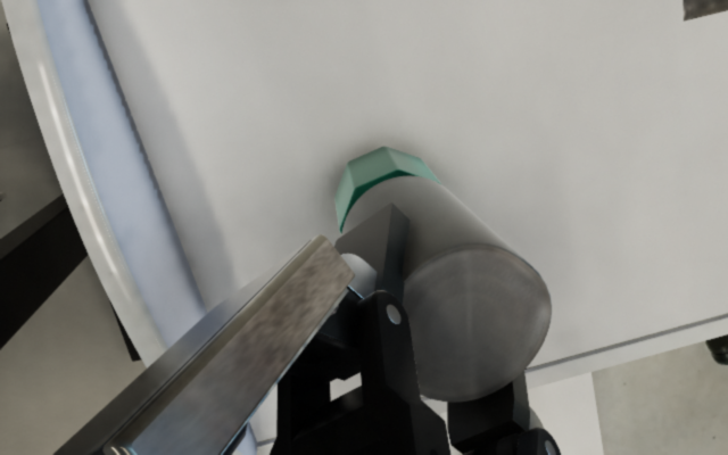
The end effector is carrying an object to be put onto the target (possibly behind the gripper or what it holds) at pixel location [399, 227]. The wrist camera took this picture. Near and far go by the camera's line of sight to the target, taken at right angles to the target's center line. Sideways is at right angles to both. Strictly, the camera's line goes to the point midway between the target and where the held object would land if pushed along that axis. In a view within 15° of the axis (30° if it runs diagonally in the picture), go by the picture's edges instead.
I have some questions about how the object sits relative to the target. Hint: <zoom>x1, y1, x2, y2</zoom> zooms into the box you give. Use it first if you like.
<zoom>250, 80, 500, 330</zoom>
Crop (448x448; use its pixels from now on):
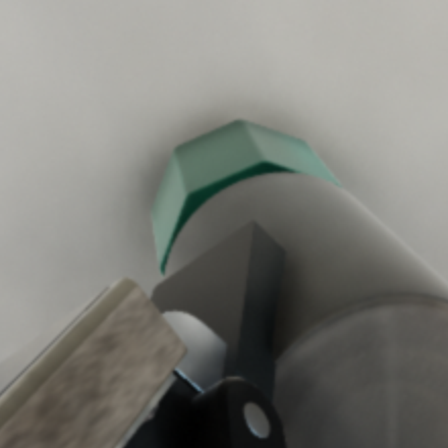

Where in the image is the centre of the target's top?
[266, 264]

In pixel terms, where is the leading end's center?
[275, 281]

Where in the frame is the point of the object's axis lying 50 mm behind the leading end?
[359, 404]

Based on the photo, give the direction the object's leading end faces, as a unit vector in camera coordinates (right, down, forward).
[-0.19, -0.35, 0.92]

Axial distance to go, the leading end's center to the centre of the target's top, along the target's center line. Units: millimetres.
2.8 mm

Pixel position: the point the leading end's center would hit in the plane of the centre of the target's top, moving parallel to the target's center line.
[272, 276]

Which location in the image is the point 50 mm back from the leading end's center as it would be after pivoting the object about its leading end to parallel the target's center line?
[325, 397]

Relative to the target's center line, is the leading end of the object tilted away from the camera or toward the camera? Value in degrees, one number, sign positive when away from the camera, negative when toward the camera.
-4

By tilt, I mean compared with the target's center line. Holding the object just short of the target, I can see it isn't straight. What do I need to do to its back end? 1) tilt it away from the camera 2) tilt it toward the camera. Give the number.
2

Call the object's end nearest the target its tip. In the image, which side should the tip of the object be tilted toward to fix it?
Right

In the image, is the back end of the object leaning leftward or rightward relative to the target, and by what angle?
Rightward, 5°

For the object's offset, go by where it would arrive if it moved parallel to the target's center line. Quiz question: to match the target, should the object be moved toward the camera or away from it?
Toward it

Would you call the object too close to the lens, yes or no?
No

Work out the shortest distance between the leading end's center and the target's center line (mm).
2.6 mm
